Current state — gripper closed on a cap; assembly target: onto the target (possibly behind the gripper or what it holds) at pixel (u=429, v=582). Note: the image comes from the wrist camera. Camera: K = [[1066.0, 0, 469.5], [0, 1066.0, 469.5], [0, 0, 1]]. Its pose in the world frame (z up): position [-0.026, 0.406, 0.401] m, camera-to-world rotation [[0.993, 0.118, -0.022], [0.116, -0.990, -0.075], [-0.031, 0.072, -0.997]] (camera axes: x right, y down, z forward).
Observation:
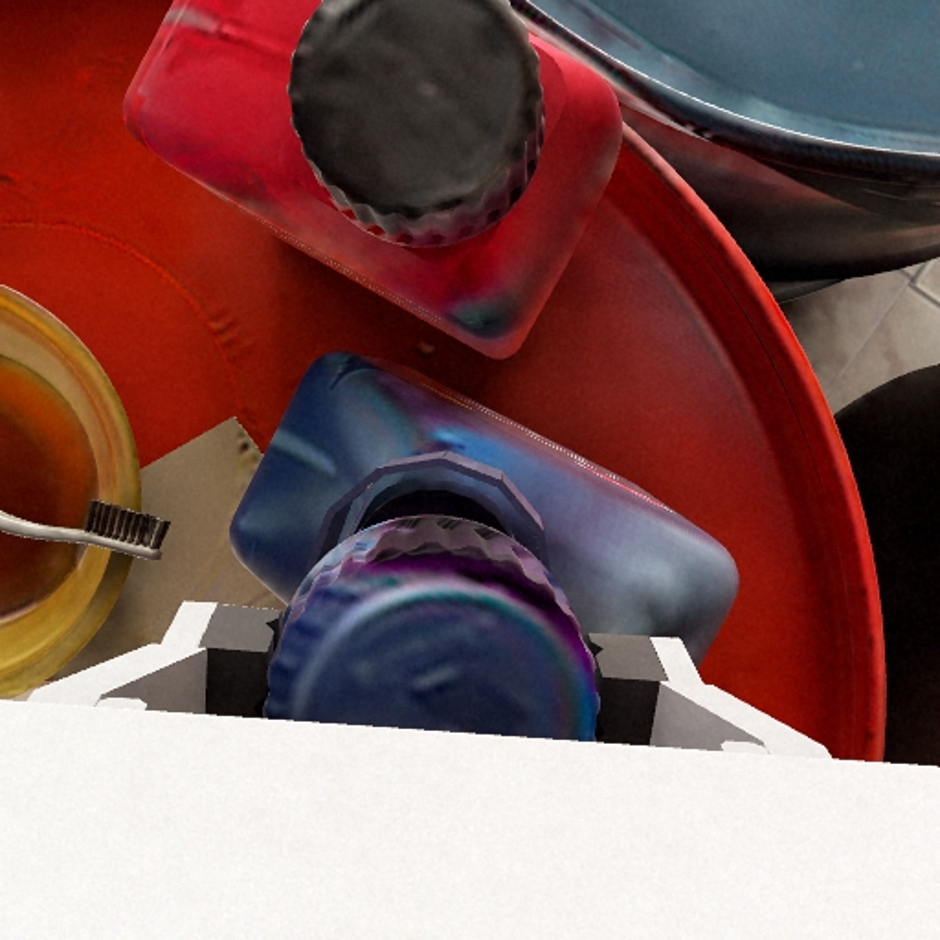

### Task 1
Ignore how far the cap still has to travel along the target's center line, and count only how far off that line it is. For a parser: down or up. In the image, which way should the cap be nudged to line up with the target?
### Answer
up
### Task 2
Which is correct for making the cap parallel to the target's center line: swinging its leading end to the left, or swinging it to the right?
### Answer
Right
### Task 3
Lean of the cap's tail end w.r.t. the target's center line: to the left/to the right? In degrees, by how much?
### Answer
5° right
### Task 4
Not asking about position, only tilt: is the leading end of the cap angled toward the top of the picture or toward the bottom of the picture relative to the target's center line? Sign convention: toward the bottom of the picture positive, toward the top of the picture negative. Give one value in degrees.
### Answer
1
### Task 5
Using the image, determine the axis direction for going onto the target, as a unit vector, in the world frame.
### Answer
[0.00, 0.00, -1.00]
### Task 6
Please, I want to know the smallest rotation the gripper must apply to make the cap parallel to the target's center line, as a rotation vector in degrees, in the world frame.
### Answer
[1, -5, 0]
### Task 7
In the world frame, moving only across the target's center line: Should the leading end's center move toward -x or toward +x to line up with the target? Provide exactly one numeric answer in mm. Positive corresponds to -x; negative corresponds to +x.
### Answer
2.2
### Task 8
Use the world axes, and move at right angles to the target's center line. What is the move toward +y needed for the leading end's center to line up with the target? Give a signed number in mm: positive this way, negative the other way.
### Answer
11.0
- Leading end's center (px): (429, 666)
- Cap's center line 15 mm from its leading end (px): (431, 691)
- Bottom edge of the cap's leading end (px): (429, 816)
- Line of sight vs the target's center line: 11°
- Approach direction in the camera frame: [0.03, -0.07, 1.00]
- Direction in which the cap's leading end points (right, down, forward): [-0.06, -0.06, 1.00]
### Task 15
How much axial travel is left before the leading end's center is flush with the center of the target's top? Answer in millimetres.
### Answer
Can't tell exactly when looking along the axis: probably 1 to 20 mm. A look from the side would help.
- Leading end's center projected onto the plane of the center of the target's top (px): (434, 646)
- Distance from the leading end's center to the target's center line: 11.3 mm
